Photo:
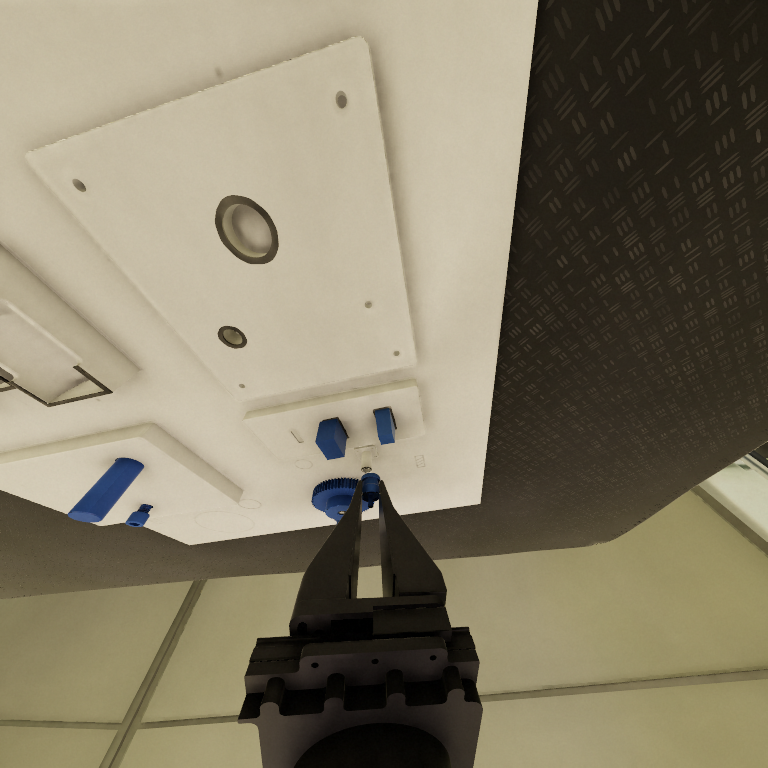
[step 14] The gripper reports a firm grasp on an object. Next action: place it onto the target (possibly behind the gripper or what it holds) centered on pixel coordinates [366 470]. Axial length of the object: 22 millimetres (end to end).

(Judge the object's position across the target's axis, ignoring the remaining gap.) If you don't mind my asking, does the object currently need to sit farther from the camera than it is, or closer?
farther

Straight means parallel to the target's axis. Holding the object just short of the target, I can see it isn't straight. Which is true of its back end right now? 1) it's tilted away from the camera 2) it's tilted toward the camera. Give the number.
2

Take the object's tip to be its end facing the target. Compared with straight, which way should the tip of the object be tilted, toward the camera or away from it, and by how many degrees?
Toward the camera, 7°

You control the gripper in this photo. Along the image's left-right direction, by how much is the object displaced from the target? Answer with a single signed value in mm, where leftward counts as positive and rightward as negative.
-3 mm
